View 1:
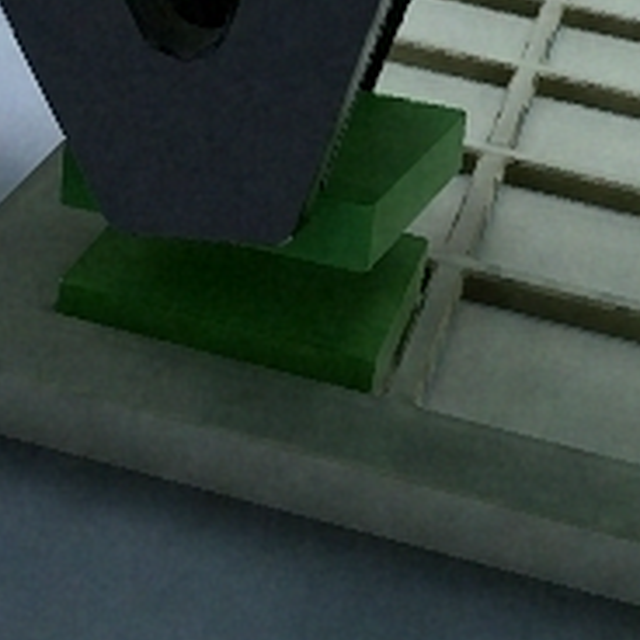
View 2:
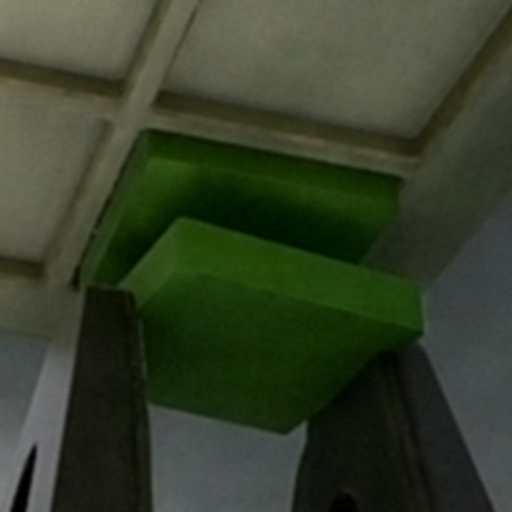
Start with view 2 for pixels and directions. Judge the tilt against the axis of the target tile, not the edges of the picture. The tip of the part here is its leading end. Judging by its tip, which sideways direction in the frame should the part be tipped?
Left
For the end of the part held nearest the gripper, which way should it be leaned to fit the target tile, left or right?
right
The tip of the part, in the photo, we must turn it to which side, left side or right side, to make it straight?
left
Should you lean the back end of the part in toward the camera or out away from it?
toward
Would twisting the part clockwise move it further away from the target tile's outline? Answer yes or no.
Yes
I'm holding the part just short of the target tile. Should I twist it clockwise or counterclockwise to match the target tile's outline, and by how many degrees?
Counterclockwise, 8 degrees.
